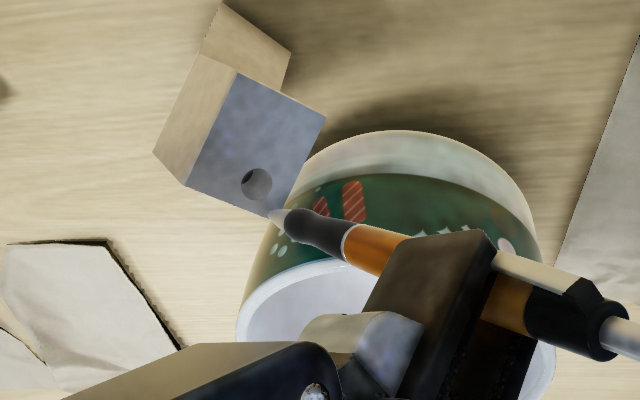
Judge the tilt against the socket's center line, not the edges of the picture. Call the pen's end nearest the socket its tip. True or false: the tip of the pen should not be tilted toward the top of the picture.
False
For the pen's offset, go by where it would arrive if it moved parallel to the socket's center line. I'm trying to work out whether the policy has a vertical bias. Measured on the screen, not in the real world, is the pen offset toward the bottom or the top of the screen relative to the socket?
Bottom
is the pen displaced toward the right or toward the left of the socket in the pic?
toward the right
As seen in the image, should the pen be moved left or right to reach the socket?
Left
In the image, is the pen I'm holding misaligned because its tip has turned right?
No
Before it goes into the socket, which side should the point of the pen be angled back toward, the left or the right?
It should be angled back toward the right.
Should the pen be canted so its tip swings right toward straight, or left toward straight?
Right
